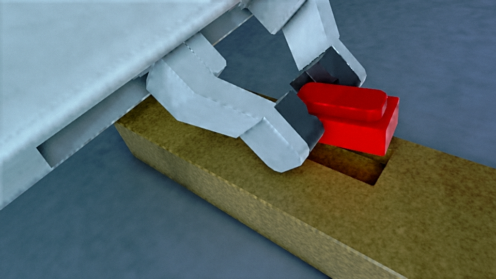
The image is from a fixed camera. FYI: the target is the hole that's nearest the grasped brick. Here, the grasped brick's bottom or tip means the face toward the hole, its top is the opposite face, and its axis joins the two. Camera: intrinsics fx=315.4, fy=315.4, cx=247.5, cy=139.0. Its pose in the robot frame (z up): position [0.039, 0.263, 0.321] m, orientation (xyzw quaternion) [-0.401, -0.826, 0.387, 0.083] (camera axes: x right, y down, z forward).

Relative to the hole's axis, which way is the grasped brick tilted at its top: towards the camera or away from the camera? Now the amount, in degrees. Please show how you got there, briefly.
If it were straight, the grasped brick would be seen about 47° from end-on
It's seen about 48° from end-on
Its top leans 48 - 47 = 1° away from the camera, so its bottom points towards the camera
Final answer: away, 1 deg

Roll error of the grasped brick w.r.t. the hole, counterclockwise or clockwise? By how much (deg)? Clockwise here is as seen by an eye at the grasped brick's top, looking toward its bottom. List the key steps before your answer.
Across its bottom, its midline runs from x=298, y=121 to x=391, y=138
Matched to the hole, that would run from x=300, y=118 to x=389, y=142
So it's rolled about 7° counterclockwise
Final answer: counterclockwise, 7 deg

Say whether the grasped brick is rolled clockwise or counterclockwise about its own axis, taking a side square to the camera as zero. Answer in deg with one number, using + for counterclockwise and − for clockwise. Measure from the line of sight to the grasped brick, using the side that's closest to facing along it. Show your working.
Across its bottom, its midline runs from x=298, y=121 to x=391, y=138
Square to the camera, that would run from x=294, y=132 to x=392, y=125
So it's rolled about 22° clockwise
Final answer: -22

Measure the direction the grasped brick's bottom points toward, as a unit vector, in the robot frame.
[-0.02, 0.07, -1.00]

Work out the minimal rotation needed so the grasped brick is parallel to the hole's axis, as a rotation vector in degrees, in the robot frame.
[-4, -1, 0]

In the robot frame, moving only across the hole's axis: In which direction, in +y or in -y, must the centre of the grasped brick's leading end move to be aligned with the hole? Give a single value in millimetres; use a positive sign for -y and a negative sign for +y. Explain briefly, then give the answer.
Move right ≈ -0.7 mm, along [-0.49, 0.87, 0.00]
Move away from the camera ≈ 0.5 mm, along [-0.87, -0.49, 0.00]
y: -0.7 × 0.87 + 0.5 × -0.49 = -0.9 mm
Final answer: 0.9

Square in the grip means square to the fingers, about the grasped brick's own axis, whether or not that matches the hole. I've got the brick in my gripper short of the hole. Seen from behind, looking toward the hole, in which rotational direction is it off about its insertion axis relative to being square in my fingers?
Counter-clockwise

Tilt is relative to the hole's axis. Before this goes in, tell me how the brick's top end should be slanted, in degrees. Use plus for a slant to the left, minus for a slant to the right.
-4°

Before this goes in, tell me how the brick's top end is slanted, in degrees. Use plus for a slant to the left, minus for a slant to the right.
+4°
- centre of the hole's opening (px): x=338, y=150
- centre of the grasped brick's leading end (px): x=341, y=129
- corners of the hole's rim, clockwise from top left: x=310, y=121, x=394, y=150, x=373, y=186, x=286, y=150
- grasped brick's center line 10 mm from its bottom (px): x=339, y=105
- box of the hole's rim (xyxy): [286, 121, 394, 186]
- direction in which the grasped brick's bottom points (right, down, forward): [0.24, 0.72, 0.65]
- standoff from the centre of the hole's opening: 10.9 mm
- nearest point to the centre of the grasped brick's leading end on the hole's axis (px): x=338, y=128
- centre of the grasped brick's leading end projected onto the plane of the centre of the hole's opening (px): x=340, y=151
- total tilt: 4 deg
